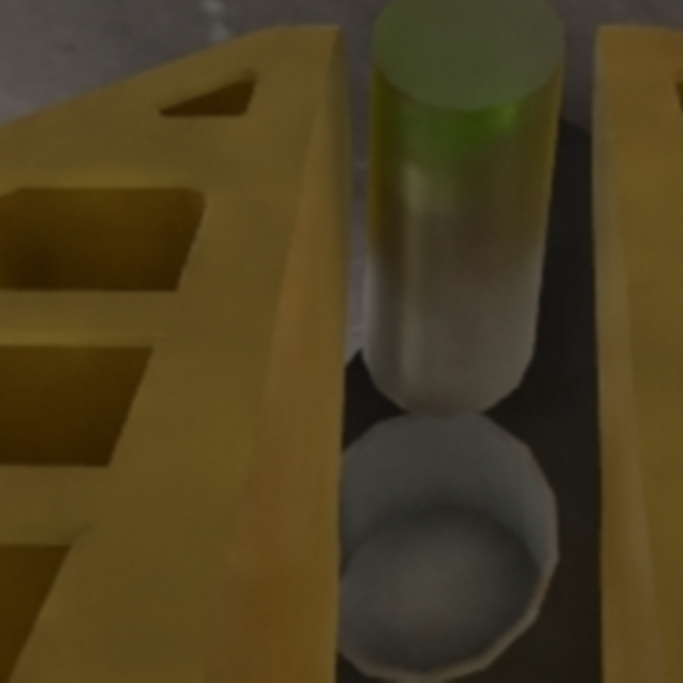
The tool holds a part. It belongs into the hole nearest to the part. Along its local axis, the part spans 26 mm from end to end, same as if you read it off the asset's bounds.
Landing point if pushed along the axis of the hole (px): (456, 428)
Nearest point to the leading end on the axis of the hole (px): (418, 450)
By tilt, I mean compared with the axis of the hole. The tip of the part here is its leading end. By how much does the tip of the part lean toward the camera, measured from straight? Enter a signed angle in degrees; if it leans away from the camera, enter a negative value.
6°
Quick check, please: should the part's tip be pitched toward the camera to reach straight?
No
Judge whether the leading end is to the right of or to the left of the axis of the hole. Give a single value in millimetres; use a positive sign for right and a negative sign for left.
3
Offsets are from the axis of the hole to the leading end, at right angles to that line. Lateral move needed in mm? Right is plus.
-3 mm
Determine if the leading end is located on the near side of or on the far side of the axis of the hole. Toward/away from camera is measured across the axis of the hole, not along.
Far side
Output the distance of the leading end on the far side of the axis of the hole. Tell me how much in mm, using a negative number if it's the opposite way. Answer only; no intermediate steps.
7
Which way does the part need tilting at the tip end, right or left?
Right
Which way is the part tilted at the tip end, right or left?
Left
